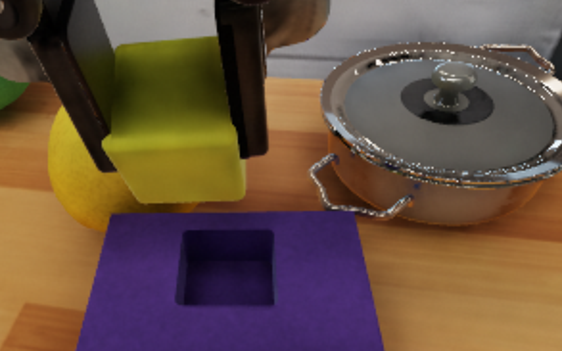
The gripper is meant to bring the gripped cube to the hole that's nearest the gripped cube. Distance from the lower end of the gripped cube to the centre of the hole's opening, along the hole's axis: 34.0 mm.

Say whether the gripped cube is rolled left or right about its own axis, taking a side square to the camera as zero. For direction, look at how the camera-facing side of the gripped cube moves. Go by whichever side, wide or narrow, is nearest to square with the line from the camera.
Left
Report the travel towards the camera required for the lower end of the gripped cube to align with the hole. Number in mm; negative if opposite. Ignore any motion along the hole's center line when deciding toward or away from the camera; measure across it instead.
11.6
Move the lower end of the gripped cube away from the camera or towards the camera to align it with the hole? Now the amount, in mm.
Towards, 11.6 mm
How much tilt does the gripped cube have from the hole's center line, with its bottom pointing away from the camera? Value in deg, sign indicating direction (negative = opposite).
20
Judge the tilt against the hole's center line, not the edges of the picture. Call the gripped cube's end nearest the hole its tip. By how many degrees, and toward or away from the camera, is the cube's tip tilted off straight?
20 degrees, away from the camera.
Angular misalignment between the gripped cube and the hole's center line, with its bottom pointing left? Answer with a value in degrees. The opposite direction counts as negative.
-6
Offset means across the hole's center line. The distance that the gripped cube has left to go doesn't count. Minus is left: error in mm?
-7.0 mm
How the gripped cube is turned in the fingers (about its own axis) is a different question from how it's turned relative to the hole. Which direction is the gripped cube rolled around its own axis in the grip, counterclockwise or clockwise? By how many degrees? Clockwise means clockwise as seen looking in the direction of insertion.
Clockwise, 4°
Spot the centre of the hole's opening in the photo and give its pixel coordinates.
x=226, y=265
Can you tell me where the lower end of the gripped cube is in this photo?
x=193, y=156
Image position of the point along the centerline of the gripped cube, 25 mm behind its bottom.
x=173, y=99
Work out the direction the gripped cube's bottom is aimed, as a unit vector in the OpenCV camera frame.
[0.16, 0.35, 0.92]
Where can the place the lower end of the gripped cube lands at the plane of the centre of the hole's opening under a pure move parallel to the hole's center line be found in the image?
x=202, y=239
